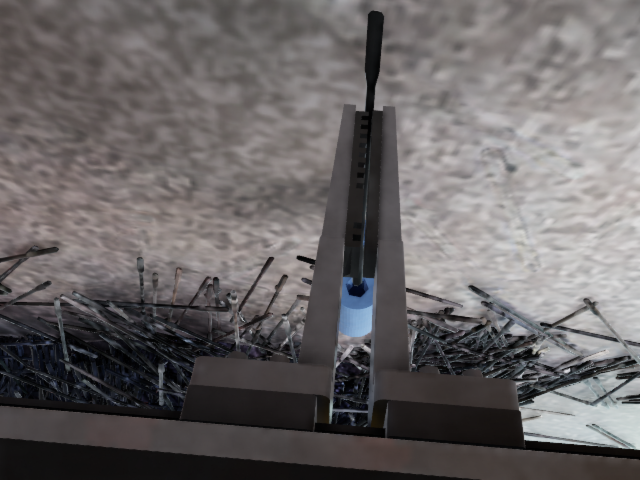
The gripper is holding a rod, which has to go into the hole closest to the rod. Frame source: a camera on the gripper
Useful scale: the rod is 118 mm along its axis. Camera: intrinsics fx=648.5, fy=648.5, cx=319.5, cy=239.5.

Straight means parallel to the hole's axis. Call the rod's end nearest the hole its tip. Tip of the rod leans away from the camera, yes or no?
No
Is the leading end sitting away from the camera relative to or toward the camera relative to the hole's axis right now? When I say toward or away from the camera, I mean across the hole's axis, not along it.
toward
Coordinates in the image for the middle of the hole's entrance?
(357, 286)
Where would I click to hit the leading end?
(356, 284)
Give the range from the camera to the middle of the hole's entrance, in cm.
26.9 cm
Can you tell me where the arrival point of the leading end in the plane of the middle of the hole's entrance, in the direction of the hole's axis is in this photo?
(355, 294)
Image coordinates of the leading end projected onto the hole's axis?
(357, 276)
